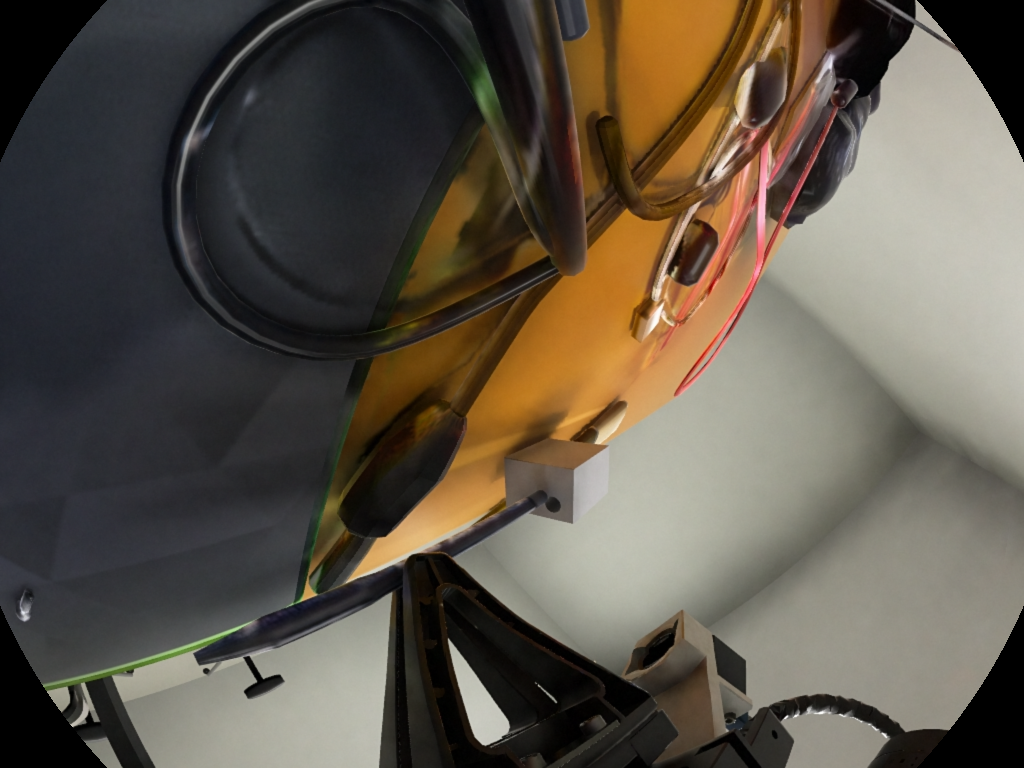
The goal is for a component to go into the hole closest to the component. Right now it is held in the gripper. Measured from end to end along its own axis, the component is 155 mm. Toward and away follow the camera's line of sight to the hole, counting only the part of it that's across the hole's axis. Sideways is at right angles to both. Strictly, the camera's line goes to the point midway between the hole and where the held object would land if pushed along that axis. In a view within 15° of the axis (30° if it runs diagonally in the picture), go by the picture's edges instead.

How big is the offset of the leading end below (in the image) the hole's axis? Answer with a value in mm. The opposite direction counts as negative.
-6.4
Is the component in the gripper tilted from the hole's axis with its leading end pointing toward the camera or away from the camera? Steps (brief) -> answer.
If it were straight, the component would be seen about 38° from end-on
It's seen about 31° from end-on
Its back end leans 38 - 31 = 7° toward the camera, so its leading end points away from the camera
So: Away
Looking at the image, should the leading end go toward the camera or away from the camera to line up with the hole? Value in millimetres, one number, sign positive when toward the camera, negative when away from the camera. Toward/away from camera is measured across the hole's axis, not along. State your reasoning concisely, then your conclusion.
Leading end at [541, 496], hole at [552, 504]
Gap along the axis ≈ 2.3 mm
Pushed straight in, it lands at [543, 495]
Its miss has a component of 2.3 px away from the camera
Scale that way ≈ 1.64 px/mm
Offset = 2.3 / 1.64 = 1.4 mm
So: 1.4
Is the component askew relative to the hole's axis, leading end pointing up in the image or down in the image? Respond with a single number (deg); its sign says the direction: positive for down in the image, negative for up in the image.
1
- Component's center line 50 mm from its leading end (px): [480, 531]
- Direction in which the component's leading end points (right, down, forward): [0.51, -0.02, 0.86]
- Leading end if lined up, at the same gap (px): [550, 506]
